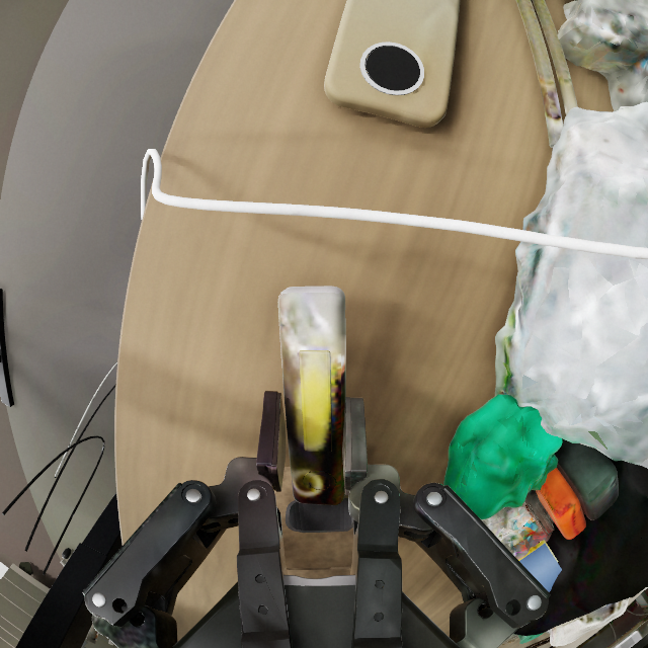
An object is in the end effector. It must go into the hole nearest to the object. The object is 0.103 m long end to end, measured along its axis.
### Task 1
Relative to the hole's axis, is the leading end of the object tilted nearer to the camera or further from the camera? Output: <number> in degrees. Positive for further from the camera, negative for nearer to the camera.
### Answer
-1
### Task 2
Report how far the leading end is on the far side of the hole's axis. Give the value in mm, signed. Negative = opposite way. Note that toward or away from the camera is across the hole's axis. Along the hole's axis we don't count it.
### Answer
9.2
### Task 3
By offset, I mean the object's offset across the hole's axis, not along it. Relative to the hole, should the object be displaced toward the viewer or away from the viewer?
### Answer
Toward the viewer
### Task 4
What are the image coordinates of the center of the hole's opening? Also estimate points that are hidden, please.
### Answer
(321, 514)
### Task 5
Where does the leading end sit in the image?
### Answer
(319, 498)
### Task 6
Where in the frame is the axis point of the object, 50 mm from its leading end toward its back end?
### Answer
(316, 413)
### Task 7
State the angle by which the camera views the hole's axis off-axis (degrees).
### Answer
42°
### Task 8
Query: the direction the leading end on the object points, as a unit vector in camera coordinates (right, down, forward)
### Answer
[0.02, 0.97, 0.23]
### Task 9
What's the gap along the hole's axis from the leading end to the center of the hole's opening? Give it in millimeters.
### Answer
2.3 mm
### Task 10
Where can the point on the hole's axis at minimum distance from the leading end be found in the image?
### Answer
(321, 511)
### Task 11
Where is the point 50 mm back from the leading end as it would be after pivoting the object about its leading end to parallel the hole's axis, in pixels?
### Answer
(314, 414)
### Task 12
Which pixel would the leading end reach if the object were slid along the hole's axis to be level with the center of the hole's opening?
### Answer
(319, 501)
